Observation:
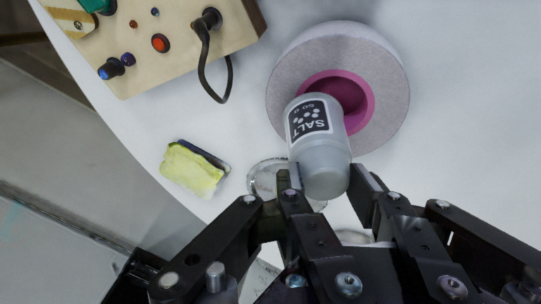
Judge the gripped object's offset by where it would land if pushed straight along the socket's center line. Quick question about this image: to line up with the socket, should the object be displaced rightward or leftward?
It should be displaced rightward.
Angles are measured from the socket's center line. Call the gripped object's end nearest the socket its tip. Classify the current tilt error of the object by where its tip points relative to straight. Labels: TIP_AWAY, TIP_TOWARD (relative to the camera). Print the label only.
TIP_TOWARD
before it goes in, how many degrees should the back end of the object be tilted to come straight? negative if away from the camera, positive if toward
+2°
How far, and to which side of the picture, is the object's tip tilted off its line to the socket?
11° to the left
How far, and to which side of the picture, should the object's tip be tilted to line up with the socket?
11° to the right
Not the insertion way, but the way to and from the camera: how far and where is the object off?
8.1 mm too far from the camera
